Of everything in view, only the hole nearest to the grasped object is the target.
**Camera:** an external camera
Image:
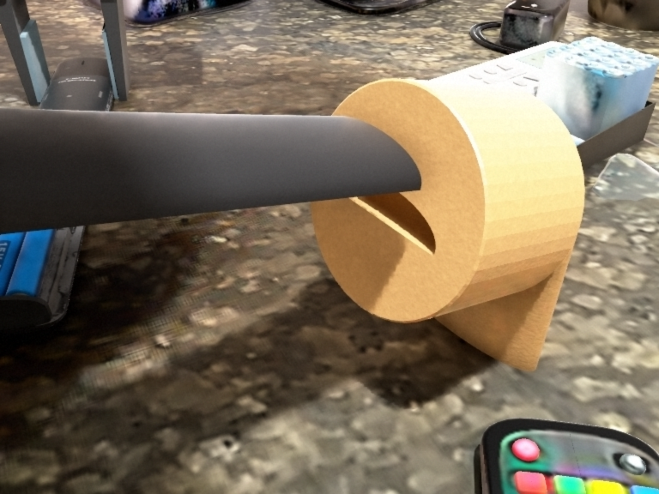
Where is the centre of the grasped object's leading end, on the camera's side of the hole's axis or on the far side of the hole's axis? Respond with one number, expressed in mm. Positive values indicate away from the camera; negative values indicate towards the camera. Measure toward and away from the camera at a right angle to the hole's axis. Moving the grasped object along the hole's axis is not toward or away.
-3.4

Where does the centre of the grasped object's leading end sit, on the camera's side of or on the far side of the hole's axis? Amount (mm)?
camera's side, 3.4 mm

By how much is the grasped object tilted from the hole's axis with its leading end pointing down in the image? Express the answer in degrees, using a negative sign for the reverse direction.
+1

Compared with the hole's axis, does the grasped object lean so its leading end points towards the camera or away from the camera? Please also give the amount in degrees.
away, 1°
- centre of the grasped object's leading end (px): [371, 142]
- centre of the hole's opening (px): [385, 203]
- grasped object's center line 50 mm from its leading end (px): [195, 144]
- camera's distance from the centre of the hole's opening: 17.3 cm
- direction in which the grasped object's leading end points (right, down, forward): [0.75, -0.11, 0.65]
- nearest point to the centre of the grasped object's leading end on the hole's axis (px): [366, 205]
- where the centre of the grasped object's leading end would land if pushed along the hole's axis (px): [391, 141]
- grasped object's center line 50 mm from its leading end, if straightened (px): [194, 147]
